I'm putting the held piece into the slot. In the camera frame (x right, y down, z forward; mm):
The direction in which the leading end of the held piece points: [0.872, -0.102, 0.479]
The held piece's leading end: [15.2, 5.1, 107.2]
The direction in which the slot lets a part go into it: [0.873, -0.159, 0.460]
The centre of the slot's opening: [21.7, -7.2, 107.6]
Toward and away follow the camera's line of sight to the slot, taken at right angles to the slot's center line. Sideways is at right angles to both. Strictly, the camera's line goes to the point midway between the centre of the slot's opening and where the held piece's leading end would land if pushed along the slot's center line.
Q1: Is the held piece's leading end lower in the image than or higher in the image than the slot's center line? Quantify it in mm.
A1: 11 mm lower
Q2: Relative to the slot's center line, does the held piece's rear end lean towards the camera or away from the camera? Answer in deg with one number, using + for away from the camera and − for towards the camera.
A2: -1
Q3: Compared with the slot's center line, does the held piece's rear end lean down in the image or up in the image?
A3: Up
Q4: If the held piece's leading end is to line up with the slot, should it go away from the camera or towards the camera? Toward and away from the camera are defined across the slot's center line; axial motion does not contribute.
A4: Towards
